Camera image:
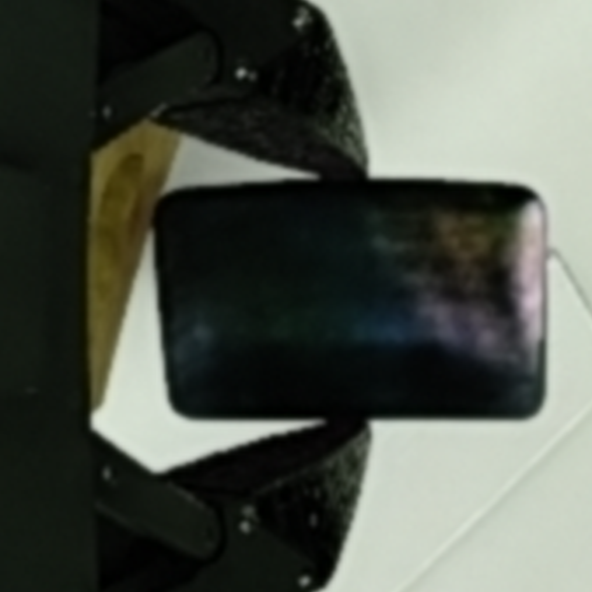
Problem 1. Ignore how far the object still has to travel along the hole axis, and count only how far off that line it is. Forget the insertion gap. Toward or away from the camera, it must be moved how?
Toward the camera
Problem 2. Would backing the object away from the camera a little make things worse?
Yes
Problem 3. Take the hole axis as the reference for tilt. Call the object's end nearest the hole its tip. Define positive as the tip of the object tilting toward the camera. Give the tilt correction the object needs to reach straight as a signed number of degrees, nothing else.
12
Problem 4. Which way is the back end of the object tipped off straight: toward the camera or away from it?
The back end is tipped toward the camera.
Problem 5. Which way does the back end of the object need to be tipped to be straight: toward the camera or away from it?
The back end needs to be tipped away from the camera.
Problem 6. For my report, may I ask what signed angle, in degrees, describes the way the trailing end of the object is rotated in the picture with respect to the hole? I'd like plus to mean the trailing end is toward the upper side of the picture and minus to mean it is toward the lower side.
+19°
